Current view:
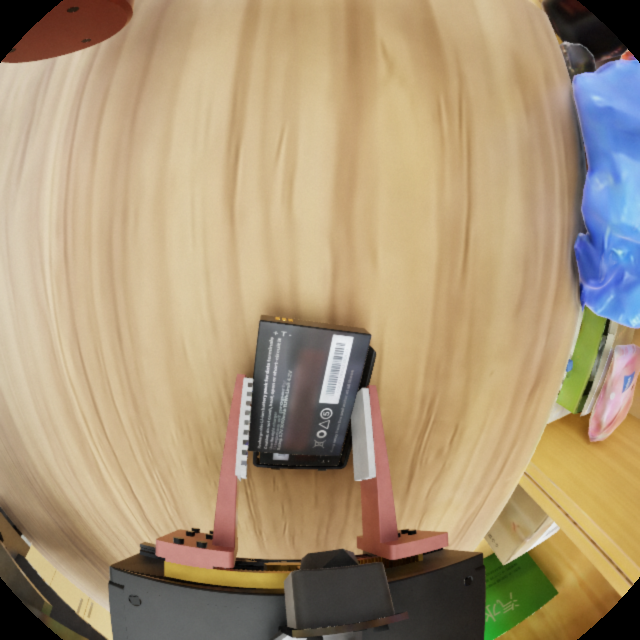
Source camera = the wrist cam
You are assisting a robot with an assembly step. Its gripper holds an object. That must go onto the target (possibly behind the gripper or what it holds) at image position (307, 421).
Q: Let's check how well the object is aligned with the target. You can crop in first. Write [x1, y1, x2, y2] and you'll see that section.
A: [150, 230, 450, 530]
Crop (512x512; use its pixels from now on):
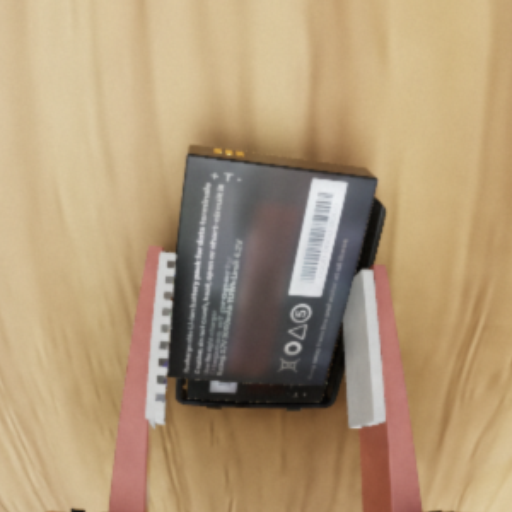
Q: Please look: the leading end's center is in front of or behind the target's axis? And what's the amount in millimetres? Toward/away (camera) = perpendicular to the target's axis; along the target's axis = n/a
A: In front, 23.3 mm
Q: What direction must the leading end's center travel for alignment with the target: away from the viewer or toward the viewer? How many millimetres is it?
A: Away, 23.3 mm
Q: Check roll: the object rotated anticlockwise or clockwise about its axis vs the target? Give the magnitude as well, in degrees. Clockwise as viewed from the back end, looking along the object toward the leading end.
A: Clockwise, 1°
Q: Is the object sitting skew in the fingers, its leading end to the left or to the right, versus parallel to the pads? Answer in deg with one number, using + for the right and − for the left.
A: 0
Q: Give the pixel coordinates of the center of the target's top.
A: [269, 326]
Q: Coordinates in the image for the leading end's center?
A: [260, 270]
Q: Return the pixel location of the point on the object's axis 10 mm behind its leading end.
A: [264, 288]
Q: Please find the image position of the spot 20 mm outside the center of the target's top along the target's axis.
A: [278, 366]
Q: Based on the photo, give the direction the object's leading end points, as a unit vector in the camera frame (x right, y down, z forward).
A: [-0.16, -0.26, 0.95]
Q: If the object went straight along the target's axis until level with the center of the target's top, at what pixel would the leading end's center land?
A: [258, 263]
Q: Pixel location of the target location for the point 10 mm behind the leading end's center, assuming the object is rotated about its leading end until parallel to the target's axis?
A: [264, 288]
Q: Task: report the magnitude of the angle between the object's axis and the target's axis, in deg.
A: 0°
